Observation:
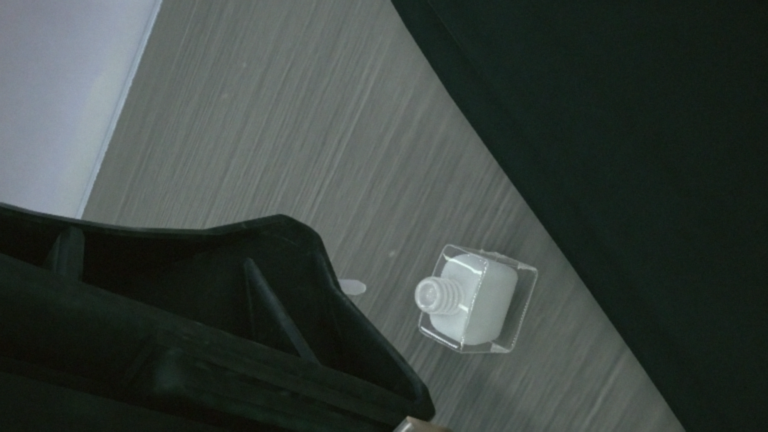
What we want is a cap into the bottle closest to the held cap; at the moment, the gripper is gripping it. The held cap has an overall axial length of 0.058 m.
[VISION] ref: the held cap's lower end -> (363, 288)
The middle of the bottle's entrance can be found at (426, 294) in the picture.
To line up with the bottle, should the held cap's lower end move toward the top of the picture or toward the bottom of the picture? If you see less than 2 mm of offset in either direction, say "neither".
neither

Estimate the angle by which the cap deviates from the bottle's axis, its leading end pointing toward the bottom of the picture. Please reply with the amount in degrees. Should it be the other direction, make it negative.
0

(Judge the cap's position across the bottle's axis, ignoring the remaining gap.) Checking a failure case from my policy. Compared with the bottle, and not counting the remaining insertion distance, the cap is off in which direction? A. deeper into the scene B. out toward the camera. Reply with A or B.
A

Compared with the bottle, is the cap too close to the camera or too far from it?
Too far

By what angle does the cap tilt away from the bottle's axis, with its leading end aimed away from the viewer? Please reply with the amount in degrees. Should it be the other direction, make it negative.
+3
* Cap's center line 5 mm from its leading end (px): (351, 287)
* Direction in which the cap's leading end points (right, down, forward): [0.64, 0.14, 0.76]
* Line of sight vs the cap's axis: 41°
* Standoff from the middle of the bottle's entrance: 25.2 mm
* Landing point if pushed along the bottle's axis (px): (419, 293)
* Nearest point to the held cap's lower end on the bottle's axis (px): (370, 289)
